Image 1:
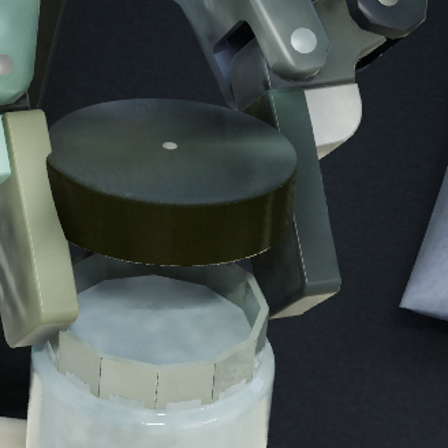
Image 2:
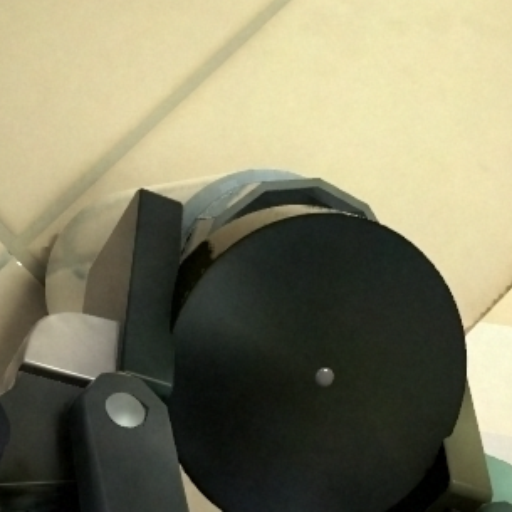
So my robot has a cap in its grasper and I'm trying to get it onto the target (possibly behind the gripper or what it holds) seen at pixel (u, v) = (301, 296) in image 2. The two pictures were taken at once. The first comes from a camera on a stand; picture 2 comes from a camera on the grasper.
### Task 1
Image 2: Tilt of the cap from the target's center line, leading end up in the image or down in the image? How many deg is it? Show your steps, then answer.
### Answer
Leading end at (292, 356)
10 mm back along its center line: (317, 372)
If it were straight, that would be at (325, 362)
The difference has a component of 11.4 px down in the image
At about 7.46 px/mm, that's 11.4 / 7.46 = 1.5 mm
Its tail end leans asin(1.5 / 10) = 9° that way, so its leading end points up in the image
Answer: Up, 9 degrees
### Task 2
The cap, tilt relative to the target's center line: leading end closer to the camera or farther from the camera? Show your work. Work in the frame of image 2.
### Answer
Leading end at (292, 356)
10 mm back along its center line: (317, 372)
If it were straight, that would be at (325, 362)
The difference has a component of 5.7 px closer to the camera
At about 6.47 px/mm, that's 5.7 / 6.47 = 0.9 mm
Its tail end leans asin(0.9 / 10) = 5° that way, so its leading end points farther from the camera
Answer: Farther
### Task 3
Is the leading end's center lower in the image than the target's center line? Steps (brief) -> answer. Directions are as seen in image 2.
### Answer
Leading end at (292, 356), target at (301, 296)
Gap along the axis ≈ 11.5 mm
Pushed straight on, it lands at (259, 349)
Its miss has a component of 58.3 px down in the image
Scale that way ≈ 6.48 px/mm
Offset = 58.3 / 6.48 = 9.0 mm
Answer: Yes
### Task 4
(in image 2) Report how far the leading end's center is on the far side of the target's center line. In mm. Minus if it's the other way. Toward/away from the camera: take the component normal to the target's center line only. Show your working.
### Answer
Image 2: leading end at (292, 356), target at (301, 296)
Image 1: leading end at (165, 211), target at (158, 302)
Let g be the gap along the axis, d the offset away from image 2's camera, and s the offset downward in image 2
s ≈ 9.0 mm
In image 2 it looks -0.7 mm out along the axis: 0.45 g + 0.89 d - 0.05 s = -0.7
In image 1 it looks 15.7 mm out along the axis: 0.8 g - 0.34 d + 0.49 s = 15.7
Solving: g = 11.5 mm, d = -6.1 mm
Answer: -6.1
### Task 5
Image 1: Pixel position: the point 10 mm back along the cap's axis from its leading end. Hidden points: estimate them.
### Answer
(168, 158)
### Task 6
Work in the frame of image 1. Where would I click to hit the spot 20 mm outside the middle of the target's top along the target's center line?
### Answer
(166, 207)
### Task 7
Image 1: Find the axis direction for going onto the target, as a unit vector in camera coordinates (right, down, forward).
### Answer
[-0.06, 0.79, 0.61]
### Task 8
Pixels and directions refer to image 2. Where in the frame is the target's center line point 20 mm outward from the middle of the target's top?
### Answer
(365, 301)
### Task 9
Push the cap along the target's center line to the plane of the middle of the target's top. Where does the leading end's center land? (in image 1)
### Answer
(160, 265)
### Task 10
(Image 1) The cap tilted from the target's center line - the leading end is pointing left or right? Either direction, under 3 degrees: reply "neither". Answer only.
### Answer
neither
